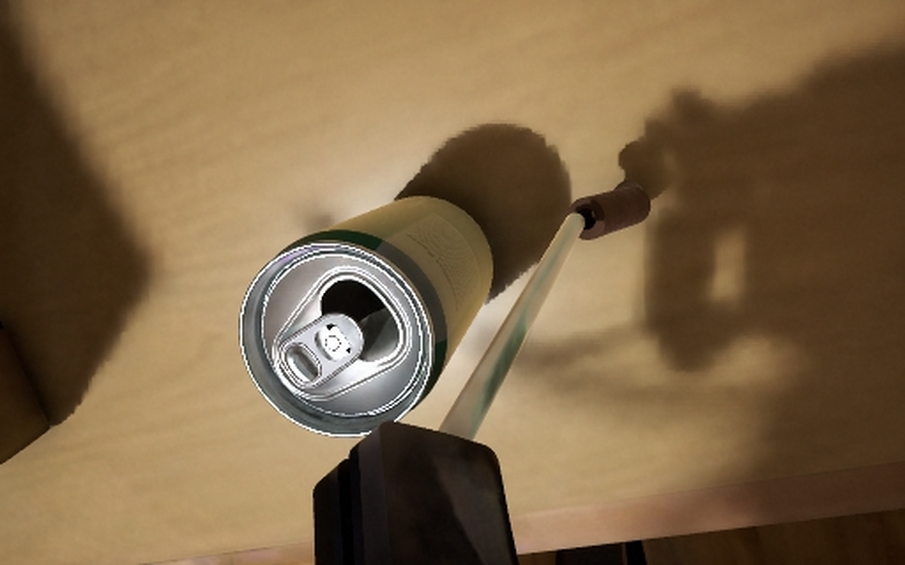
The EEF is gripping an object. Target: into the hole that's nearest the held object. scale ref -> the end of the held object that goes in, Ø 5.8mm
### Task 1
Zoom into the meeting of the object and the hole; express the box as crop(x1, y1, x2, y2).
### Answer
crop(480, 140, 660, 320)
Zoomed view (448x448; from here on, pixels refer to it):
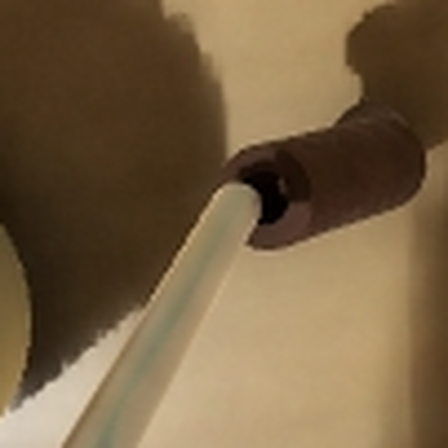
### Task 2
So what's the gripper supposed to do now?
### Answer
Swing the object's tail end 15.5 degrees up in the image and 12.1 degrees away from the camera, pivoting on its leading end. Then guide it straight in.
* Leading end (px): [237, 205]
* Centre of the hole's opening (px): [263, 198]
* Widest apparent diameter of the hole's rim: 55 px
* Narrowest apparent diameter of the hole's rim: 50 px
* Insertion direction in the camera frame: [0.60, -0.20, 0.77]
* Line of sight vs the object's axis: 22.0 degrees
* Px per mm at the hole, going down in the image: 8.3
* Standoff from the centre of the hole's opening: 0.64 cm
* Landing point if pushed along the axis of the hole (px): [261, 198]
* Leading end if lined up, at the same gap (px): [239, 205]
